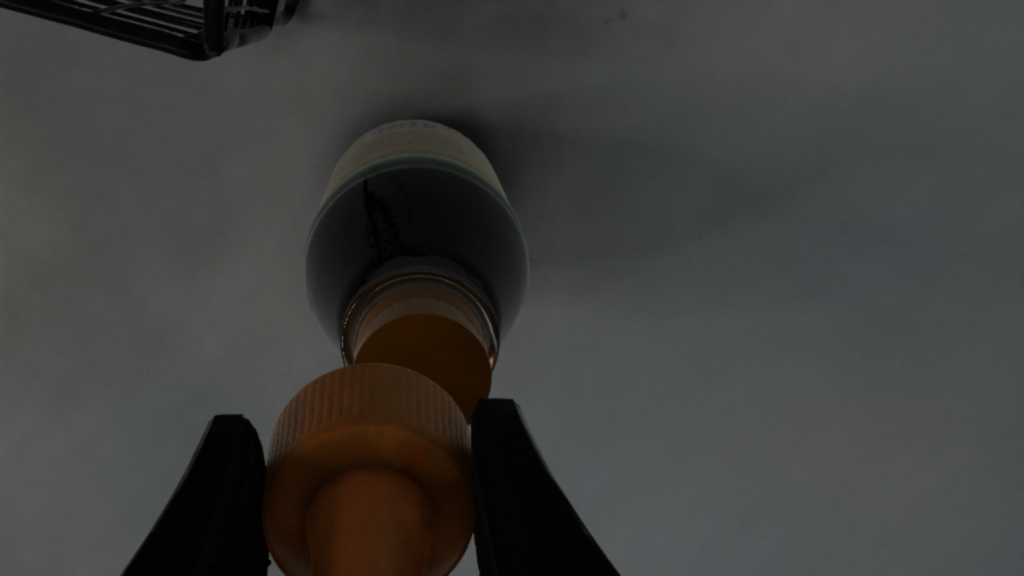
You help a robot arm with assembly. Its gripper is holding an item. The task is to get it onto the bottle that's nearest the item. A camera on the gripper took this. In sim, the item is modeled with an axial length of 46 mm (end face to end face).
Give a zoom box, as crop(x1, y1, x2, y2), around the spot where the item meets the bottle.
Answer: crop(240, 116, 700, 576)
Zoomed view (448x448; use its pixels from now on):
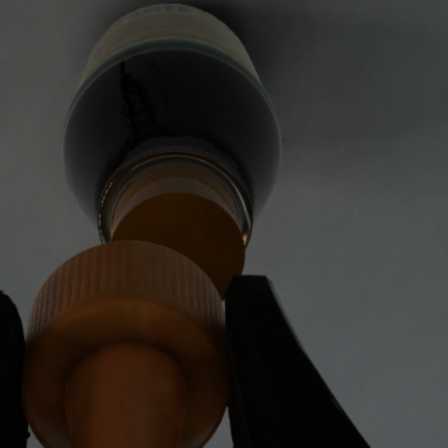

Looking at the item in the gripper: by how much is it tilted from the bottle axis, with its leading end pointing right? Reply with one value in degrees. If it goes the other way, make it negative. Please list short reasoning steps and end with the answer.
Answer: Leading end at (128, 329)
30 mm back along its center line: (125, 435)
If it were straight, that would be at (120, 434)
The difference has a component of 4.7 px right
At about 7.7 px/mm, that's 4.7 / 7.7 = 0.6 mm
Its rear end leans asin(0.6 / 30) = 1° that way, so its leading end points left
Answer: -1

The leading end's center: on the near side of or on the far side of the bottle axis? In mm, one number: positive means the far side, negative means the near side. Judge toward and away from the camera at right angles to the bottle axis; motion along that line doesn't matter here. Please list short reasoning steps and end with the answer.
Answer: Leading end at (128, 329), bottle at (177, 256)
Gap along the axis ≈ 23.6 mm
Pushed straight on, it lands at (132, 270)
Its miss has a component of 13.9 px to the far side
Scale that way ≈ 4.98 px/mm
Offset = 13.9 / 4.98 = 2.8 mm
Answer: 2.8
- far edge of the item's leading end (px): (128, 414)
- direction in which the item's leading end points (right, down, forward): [-0.12, -0.30, 0.95]
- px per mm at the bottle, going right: 5.4
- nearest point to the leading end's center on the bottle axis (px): (179, 313)
